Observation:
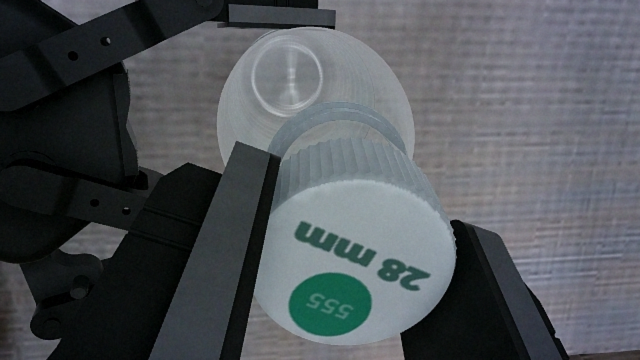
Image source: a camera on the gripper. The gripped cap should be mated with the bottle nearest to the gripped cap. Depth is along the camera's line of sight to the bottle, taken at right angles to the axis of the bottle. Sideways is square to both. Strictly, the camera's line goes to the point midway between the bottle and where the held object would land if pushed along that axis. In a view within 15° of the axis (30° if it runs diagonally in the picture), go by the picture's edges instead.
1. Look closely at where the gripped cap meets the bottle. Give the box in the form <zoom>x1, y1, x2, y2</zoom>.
<zoom>120, 30, 450, 360</zoom>
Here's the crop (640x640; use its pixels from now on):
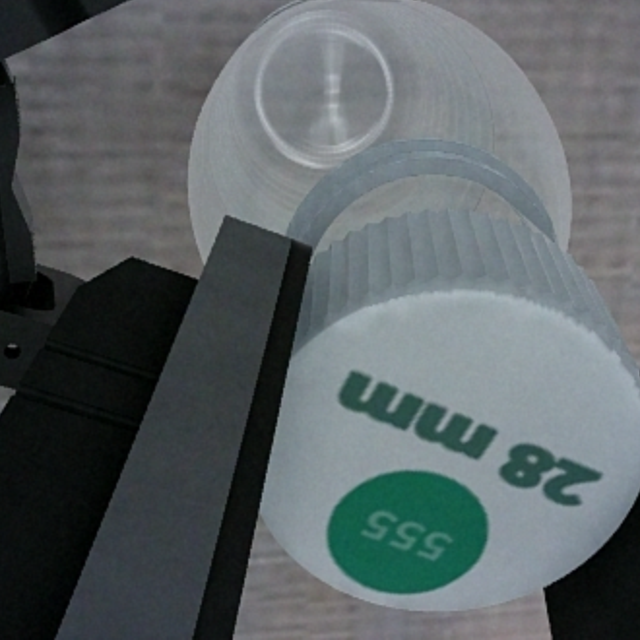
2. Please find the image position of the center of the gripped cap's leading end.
(436, 373)
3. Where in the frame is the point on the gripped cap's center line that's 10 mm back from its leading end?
(449, 442)
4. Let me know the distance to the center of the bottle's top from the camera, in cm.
7.8 cm
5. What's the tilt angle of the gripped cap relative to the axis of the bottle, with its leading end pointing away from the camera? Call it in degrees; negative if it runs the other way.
-5
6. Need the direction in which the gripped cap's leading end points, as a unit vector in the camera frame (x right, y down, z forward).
[-0.04, -0.44, 0.89]
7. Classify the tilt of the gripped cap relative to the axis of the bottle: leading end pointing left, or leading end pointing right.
Right
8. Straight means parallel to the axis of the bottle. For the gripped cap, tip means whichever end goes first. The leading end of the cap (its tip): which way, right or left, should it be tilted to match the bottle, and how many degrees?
Left, 8°
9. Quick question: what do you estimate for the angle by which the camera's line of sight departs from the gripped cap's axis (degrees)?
33°
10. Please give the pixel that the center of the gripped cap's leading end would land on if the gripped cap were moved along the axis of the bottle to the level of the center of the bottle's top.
(426, 350)
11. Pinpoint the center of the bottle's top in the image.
(448, 338)
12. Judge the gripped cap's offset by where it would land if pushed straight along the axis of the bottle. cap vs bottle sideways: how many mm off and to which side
2.3 mm, left
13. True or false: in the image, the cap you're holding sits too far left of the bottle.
True
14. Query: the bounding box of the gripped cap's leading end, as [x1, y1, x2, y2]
[258, 206, 612, 511]
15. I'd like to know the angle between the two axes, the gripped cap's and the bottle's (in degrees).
9°
